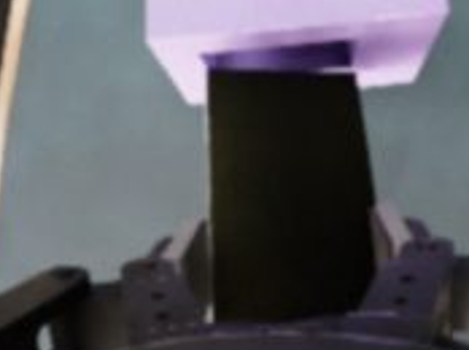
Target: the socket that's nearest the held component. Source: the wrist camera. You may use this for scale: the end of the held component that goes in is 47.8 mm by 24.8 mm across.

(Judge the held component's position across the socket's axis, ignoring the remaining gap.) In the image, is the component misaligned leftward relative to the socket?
Yes
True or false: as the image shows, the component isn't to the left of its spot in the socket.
False
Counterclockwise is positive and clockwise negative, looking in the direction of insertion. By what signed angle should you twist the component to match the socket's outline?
+14°
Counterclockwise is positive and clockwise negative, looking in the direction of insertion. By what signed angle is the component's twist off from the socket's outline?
-14°
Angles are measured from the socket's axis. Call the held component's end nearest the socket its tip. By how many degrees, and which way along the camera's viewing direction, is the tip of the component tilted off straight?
11° away from the camera
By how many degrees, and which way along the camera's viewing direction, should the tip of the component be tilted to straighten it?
11° toward the camera
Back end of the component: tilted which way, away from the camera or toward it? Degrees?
Toward the camera, 11°
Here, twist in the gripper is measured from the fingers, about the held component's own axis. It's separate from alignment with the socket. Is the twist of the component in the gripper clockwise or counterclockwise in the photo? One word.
clockwise
